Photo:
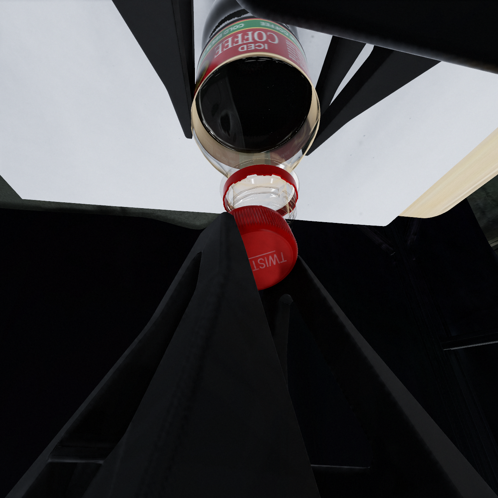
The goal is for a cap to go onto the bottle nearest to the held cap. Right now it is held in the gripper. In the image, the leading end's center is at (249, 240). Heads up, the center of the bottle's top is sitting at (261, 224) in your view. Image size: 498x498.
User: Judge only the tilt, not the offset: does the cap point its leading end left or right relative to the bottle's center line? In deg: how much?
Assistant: 8.7 deg left
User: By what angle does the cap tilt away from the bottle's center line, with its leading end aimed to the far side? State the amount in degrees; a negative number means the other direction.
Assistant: +21.9
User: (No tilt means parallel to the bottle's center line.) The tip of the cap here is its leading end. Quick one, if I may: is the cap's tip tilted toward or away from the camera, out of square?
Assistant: Away
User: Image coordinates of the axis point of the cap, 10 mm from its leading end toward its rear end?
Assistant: (254, 258)
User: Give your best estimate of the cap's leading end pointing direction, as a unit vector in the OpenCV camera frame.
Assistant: [-0.16, -0.61, 0.78]
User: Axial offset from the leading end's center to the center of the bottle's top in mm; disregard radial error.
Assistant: 6.9 mm
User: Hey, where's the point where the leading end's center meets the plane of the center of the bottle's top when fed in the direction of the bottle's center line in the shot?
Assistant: (249, 225)
